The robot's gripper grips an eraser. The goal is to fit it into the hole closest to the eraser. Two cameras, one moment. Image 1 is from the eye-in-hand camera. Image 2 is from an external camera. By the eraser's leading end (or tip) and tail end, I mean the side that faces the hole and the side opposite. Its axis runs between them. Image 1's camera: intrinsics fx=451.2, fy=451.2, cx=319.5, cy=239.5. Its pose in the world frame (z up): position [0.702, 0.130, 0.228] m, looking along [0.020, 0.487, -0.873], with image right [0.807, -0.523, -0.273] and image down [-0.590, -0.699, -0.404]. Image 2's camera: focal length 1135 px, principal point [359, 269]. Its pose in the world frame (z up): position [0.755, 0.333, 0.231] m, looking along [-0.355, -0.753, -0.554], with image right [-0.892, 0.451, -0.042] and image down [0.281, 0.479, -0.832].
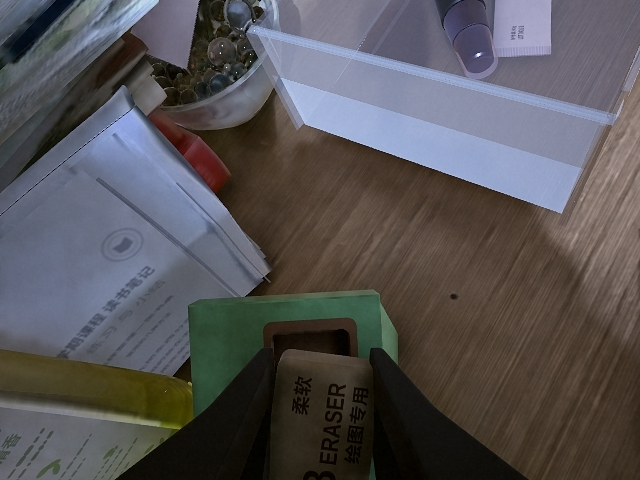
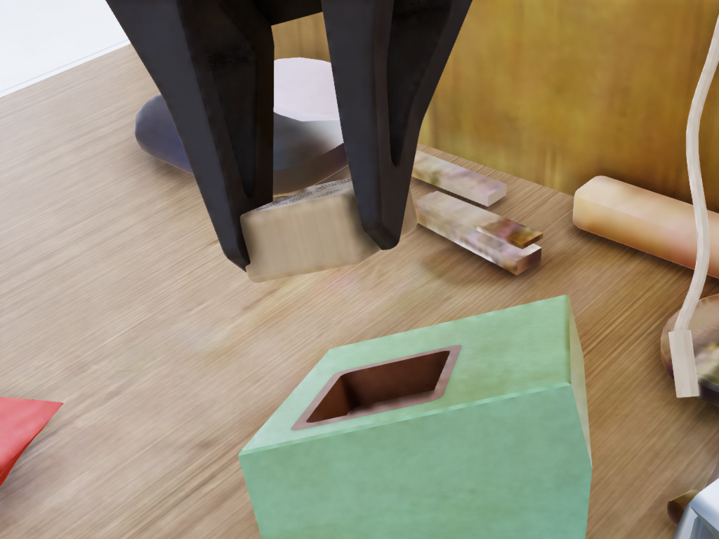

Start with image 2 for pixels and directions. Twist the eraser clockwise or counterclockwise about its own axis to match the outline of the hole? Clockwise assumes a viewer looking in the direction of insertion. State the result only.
Counterclockwise
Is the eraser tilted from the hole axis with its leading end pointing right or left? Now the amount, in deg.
Left, 1 degree
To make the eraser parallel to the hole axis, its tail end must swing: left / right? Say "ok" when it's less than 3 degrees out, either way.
ok
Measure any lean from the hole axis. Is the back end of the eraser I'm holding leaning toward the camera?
Yes.
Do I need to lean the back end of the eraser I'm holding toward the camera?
No.
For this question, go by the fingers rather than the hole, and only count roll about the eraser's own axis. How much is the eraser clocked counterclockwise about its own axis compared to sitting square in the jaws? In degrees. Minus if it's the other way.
-8
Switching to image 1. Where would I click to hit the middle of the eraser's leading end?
[320, 426]
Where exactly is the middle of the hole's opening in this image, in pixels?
[313, 392]
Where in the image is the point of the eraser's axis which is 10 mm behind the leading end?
[320, 442]
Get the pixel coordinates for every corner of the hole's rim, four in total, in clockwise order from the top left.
[270, 333], [349, 328], [356, 450], [277, 455]
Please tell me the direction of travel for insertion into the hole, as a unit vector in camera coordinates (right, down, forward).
[-0.02, 0.01, 1.00]
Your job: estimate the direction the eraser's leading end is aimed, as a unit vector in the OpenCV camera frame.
[0.01, 0.04, 1.00]
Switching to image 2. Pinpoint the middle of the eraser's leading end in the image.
[339, 254]
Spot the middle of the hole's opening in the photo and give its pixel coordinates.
[382, 384]
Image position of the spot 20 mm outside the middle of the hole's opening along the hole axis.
[357, 292]
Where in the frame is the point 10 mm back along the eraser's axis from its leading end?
[327, 207]
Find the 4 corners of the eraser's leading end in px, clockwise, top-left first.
[246, 286], [319, 246], [421, 226], [362, 265]
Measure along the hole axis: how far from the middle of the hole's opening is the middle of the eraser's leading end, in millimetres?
28.5 mm
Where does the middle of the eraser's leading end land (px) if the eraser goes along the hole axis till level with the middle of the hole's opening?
[374, 386]
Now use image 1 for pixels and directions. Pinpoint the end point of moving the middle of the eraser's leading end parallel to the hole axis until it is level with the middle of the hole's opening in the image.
[318, 390]
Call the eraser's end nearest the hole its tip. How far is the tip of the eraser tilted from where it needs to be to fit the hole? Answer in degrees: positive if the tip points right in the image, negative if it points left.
+2°
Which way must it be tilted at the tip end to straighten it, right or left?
left
